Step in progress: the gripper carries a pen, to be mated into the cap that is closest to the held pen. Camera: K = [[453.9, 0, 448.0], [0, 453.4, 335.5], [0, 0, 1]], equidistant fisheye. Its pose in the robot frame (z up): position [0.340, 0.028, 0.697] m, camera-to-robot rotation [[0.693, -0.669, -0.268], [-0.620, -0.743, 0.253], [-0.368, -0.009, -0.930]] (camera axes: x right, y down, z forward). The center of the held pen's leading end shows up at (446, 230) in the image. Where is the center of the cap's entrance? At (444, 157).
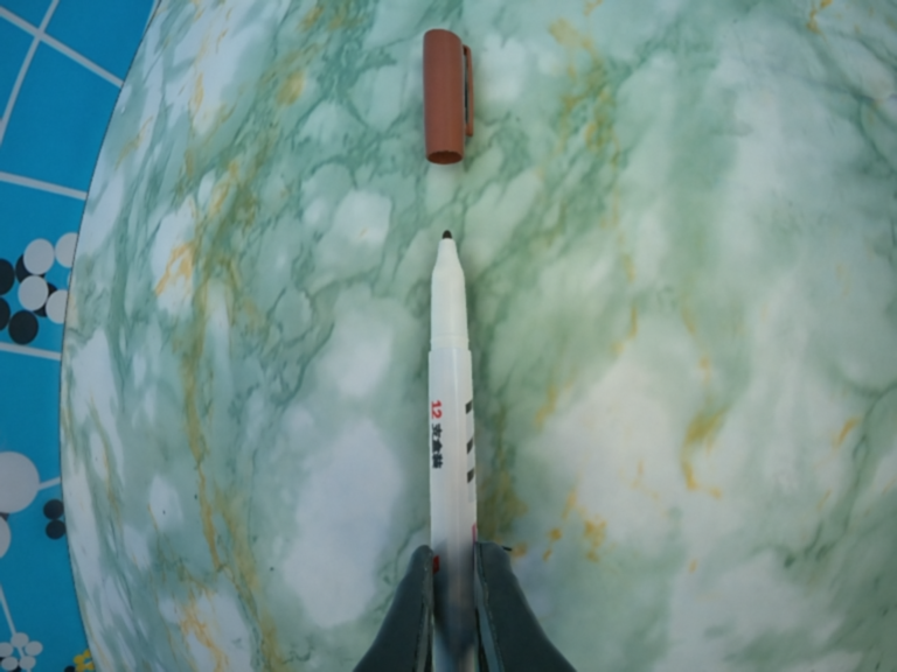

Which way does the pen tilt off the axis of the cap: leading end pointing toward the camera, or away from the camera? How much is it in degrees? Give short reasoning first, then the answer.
If it were straight, the pen would be seen about 76° from end-on
It's seen about 61° from end-on
Its tail end leans 76 - 61 = 15° toward the camera, so its leading end points away from the camera
=> Away, 15°

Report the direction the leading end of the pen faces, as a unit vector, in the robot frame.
[0.56, 0.80, -0.23]

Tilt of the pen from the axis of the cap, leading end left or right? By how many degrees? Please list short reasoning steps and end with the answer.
Leading end at (446, 230)
50 mm back along its center line: (451, 425)
If it were straight, that would be at (450, 422)
The difference has a component of 0.9 px right
At about 4.1 px/mm, that's 0.9 / 4.1 = 0.2 mm
Its tail end leans asin(0.2 / 50) = 0° that way
=> 0°

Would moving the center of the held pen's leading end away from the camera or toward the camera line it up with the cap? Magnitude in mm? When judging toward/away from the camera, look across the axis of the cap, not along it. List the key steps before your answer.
Leading end at (446, 230), cap at (444, 157)
Gap along the axis ≈ 20.8 mm
Pushed straight in, it lands at (445, 157)
Its miss has a component of 0.5 px toward the camera
Scale that way ≈ 1.4 px/mm
Offset = 0.5 / 1.4 = 0.4 mm
=> Away, 0.4 mm

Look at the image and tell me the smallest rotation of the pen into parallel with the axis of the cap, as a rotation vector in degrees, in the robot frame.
[11, -9, -6]
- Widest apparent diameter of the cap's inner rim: 34 px
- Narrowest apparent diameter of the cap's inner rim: 13 px
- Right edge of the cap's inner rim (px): (462, 157)
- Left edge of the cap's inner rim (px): (427, 158)
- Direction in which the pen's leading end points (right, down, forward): [-0.02, -0.96, 0.27]
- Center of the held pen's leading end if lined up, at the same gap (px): (446, 230)
